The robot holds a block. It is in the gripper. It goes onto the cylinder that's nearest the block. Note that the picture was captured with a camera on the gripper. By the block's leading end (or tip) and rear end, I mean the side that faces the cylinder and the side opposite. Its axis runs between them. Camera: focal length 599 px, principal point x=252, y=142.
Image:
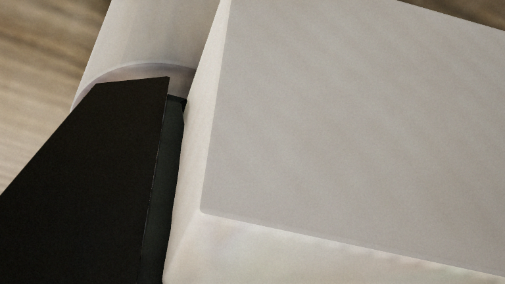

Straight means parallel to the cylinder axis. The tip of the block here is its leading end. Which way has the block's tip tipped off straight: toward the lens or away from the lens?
Toward the lens, by 9°.

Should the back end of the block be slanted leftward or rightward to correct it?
It should be slanted rightward.

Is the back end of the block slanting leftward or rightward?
It slants leftward.

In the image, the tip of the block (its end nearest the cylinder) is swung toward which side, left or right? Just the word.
right

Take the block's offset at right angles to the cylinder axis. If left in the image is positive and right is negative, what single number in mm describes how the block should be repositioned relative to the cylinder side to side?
+16.3 mm

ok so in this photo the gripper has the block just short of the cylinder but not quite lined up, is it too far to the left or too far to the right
too far to the right

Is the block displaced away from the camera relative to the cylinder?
No

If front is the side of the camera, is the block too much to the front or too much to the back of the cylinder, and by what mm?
Too much to the front, 4.0 mm.
